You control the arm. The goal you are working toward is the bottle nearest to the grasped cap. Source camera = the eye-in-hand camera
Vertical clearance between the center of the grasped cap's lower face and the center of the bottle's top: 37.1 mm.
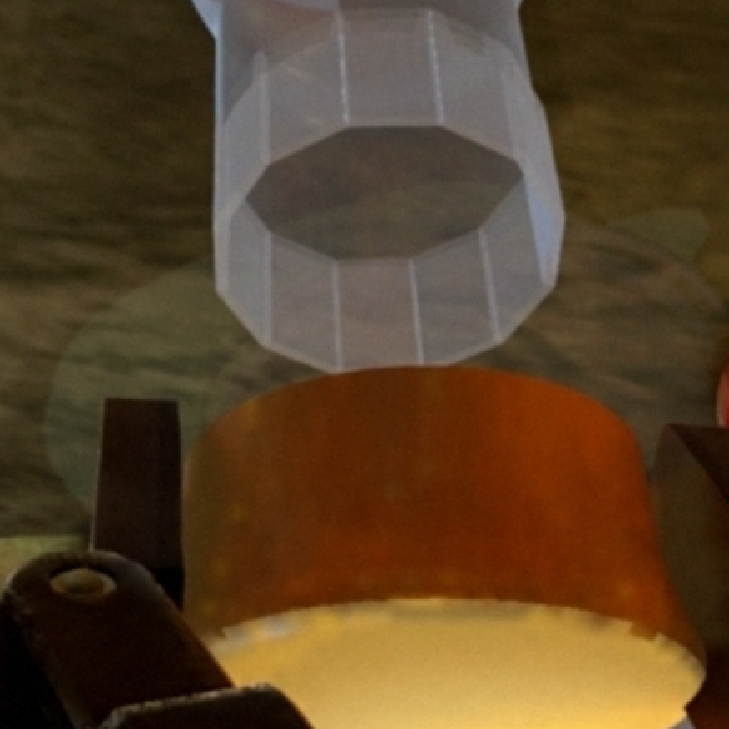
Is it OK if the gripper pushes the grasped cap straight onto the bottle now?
No. Tilt the grasped cap's rear end 2° right and 15° toward the camera, pivoting on its leading end. Move the grasped cap 3.4 mm away from the camera. Then guide it straight on.
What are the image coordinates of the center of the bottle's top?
(388, 253)
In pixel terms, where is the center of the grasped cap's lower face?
(410, 475)
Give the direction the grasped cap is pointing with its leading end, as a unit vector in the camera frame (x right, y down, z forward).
[0.01, -0.88, 0.47]
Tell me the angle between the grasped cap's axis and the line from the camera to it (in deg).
64°
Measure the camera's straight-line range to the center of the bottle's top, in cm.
20.0 cm
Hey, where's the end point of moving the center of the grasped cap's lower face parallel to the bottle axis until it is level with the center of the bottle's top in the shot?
(389, 230)
